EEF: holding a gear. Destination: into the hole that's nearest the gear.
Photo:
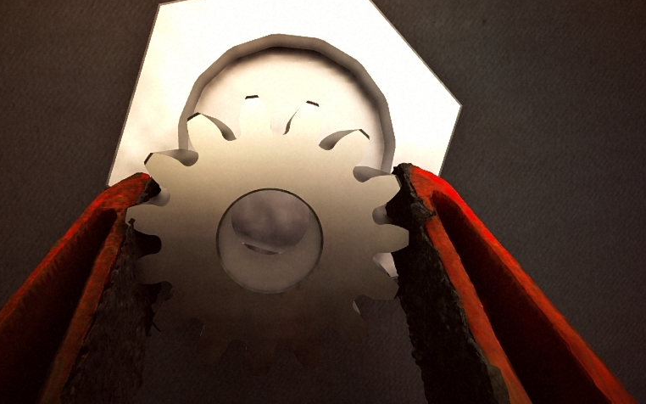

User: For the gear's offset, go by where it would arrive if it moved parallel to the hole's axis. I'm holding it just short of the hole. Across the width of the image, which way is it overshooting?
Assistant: To the left.

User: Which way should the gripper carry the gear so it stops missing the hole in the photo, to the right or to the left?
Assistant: It should carry it to the right.

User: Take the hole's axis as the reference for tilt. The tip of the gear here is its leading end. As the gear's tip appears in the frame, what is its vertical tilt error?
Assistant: Tip tilted up

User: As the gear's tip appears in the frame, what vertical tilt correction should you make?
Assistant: Tip tilted down

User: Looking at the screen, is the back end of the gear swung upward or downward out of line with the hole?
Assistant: downward

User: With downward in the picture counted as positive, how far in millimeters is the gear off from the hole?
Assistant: +14 mm
